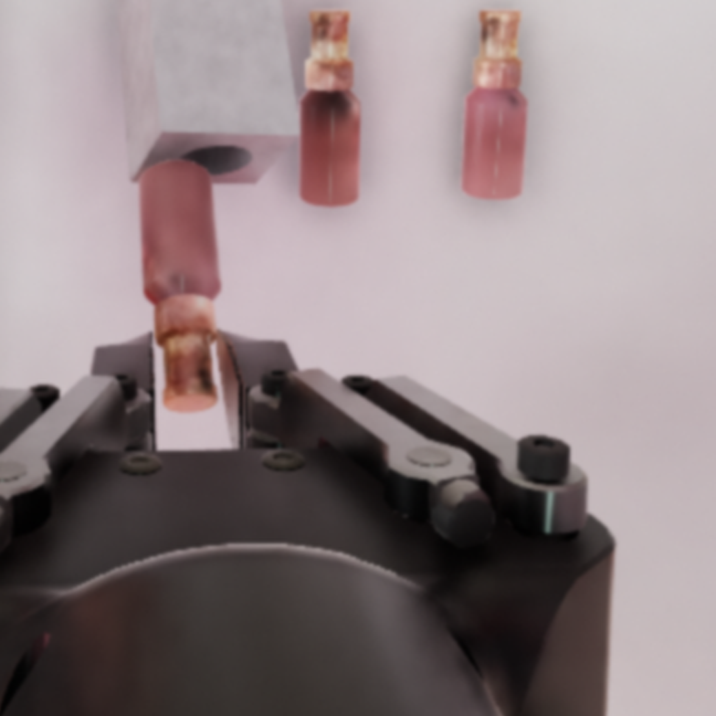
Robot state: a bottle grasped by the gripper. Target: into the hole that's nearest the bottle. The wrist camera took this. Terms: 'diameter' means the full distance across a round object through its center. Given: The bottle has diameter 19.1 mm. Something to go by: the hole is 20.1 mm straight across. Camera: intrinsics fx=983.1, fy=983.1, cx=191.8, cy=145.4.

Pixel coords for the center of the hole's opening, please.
(214, 161)
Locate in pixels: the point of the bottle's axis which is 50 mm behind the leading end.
(188, 363)
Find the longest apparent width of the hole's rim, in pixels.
77 px
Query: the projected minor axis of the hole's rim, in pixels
29 px
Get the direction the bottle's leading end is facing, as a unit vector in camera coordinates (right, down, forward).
[-0.07, -0.84, 0.54]
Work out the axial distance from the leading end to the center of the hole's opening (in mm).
4.3 mm
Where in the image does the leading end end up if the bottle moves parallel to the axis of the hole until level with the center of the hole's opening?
(173, 161)
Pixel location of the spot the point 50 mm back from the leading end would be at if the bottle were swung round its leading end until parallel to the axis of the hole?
(192, 373)
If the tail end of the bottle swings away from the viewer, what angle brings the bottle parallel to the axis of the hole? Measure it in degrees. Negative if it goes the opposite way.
10
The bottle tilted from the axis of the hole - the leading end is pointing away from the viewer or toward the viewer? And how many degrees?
away, 10°
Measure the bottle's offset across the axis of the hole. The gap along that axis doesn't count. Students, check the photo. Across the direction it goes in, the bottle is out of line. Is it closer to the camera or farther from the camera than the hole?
Closer
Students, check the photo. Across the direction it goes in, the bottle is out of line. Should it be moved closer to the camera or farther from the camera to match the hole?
Farther
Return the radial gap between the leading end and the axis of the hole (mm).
11.0 mm
